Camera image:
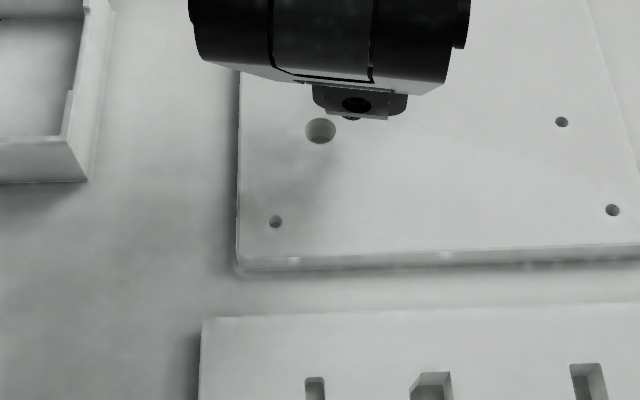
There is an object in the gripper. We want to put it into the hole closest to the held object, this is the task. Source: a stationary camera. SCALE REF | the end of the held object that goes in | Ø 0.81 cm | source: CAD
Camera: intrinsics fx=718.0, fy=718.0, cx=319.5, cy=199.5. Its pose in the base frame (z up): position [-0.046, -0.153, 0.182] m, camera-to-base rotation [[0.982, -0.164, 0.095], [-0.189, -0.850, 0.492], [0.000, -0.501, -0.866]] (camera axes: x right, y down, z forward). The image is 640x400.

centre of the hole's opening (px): (320, 130)
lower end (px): (351, 108)
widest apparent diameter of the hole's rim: 31 px
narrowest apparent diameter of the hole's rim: 25 px
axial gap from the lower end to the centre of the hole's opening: 12.2 mm
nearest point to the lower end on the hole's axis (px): (320, 104)
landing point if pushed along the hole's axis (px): (350, 134)
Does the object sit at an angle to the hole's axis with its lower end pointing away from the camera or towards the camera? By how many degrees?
7 deg away
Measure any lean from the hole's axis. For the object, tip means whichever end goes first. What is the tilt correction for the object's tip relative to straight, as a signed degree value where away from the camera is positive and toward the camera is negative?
-7°
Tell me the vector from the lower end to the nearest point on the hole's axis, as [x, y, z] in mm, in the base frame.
[-8.2, 3.0, 0.0]
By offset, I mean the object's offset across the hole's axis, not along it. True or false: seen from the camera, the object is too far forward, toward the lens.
True
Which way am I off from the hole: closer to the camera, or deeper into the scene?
Closer to the camera.
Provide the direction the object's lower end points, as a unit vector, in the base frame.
[-0.08, 0.14, -0.99]
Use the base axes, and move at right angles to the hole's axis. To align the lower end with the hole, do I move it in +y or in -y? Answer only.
+y
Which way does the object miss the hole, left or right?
right
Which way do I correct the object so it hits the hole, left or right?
left
